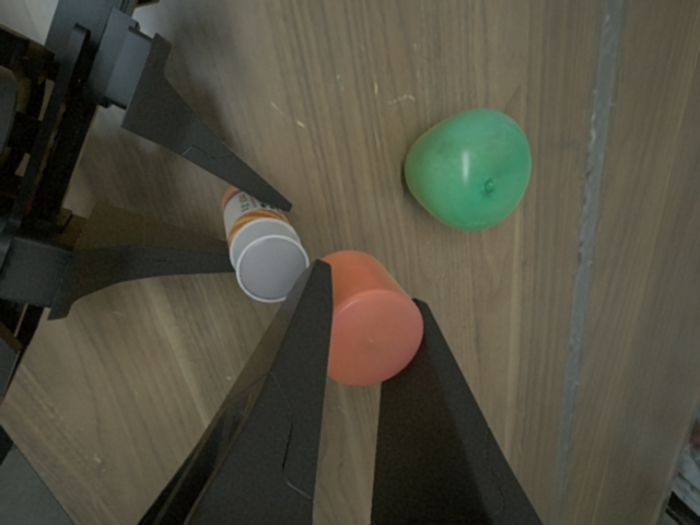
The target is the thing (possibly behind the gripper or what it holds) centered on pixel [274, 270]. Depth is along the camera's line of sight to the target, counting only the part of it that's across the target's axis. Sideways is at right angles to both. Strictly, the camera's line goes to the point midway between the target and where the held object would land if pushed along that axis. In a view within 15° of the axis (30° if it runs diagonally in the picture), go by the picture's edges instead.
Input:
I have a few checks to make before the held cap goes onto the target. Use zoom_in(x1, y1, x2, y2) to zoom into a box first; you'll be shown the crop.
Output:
zoom_in(210, 120, 510, 420)
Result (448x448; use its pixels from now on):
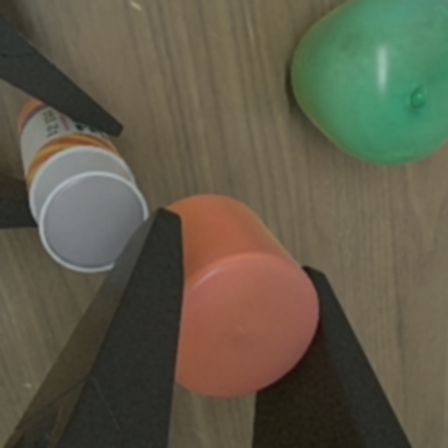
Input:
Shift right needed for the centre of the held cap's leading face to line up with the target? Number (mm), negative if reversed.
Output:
-15
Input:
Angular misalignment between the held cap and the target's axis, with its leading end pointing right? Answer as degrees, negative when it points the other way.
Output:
3.6
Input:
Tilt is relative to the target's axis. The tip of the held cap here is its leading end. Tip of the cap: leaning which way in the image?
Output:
Right
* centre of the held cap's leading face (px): (201, 259)
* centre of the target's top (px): (95, 223)
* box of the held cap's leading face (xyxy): [132, 194, 267, 318]
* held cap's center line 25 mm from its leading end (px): (243, 333)
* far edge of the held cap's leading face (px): (227, 308)
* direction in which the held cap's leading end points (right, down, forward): [-0.28, -0.39, 0.88]
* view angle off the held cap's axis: 32.1 degrees
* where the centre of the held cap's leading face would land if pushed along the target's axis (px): (166, 211)
